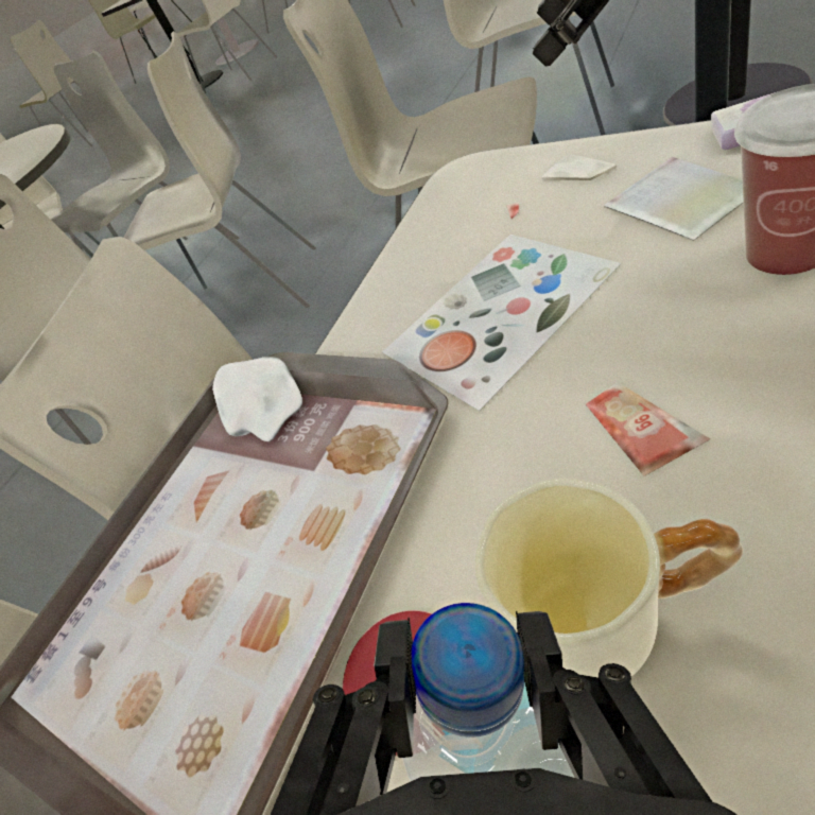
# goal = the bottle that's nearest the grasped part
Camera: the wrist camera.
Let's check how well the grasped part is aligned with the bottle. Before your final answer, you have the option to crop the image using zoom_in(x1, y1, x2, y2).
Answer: zoom_in(390, 550, 590, 750)
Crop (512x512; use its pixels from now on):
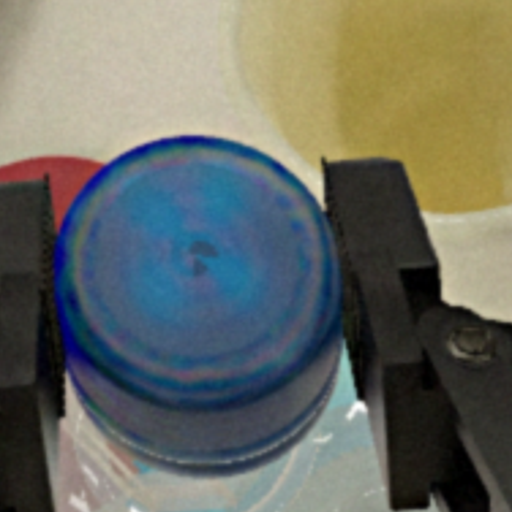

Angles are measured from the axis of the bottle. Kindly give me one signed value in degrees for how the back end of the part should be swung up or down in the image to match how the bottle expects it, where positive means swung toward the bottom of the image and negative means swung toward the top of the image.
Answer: +10°

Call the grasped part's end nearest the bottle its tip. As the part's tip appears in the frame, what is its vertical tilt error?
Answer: Tip tilted down

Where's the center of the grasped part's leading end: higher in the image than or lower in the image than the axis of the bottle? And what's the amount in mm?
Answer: higher, 0.3 mm

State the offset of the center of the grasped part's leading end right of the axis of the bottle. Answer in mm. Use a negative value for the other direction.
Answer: 8.0

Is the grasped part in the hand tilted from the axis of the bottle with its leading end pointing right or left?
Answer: left
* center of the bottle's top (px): x=158, y=370
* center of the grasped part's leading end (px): x=200, y=334
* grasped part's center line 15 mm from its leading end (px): x=195, y=265
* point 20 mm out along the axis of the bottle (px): x=106, y=319
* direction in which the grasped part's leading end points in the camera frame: [0.10, 0.78, 0.62]
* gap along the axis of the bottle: 10.3 mm
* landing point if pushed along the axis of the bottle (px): x=223, y=360
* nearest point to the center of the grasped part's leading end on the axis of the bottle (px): x=132, y=345
